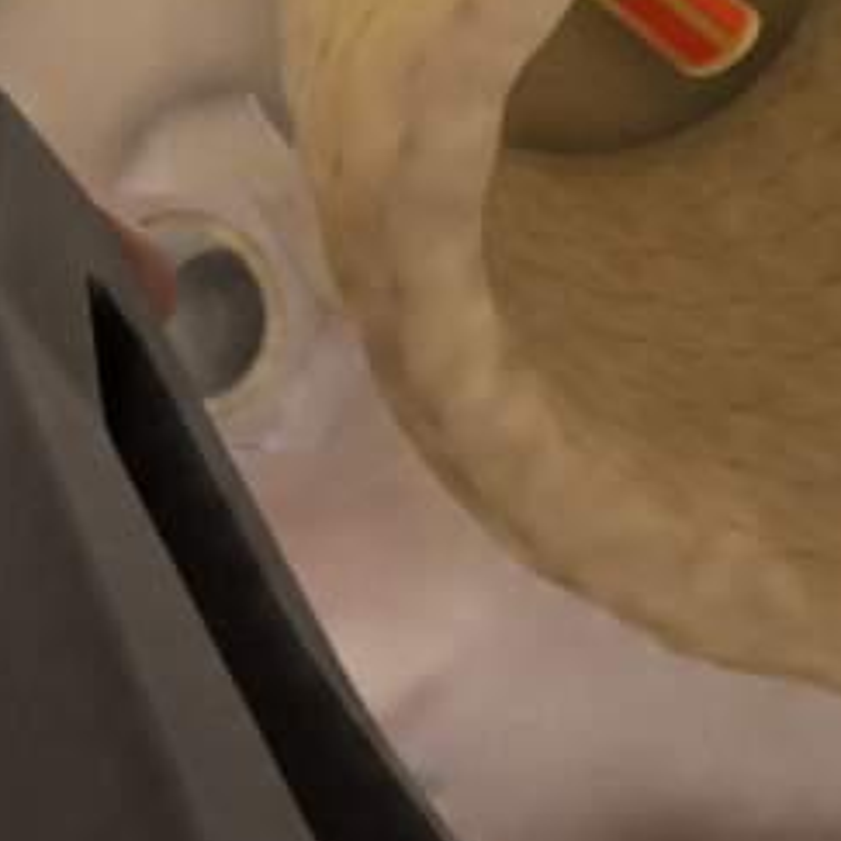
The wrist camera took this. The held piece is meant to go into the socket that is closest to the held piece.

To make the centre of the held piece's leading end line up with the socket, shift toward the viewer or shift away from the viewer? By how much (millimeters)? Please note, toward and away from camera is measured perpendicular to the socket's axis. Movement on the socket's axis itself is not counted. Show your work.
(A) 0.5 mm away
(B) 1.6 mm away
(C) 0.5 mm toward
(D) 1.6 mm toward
Leading end at (120, 285), socket at (183, 313)
Gap along the axis ≈ 11.7 mm
Pushed straight in, it lands at (168, 298)
Its miss has a component of 17.8 px away from the viewer
Scale that way ≈ 10.87 px/mm
Offset = 17.8 / 10.87 = 1.6 mm
Answer: D

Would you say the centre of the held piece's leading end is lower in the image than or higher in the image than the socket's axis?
Higher
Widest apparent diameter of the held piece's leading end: 126 px
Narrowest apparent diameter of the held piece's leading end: 115 px
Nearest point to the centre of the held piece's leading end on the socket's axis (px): (137, 301)
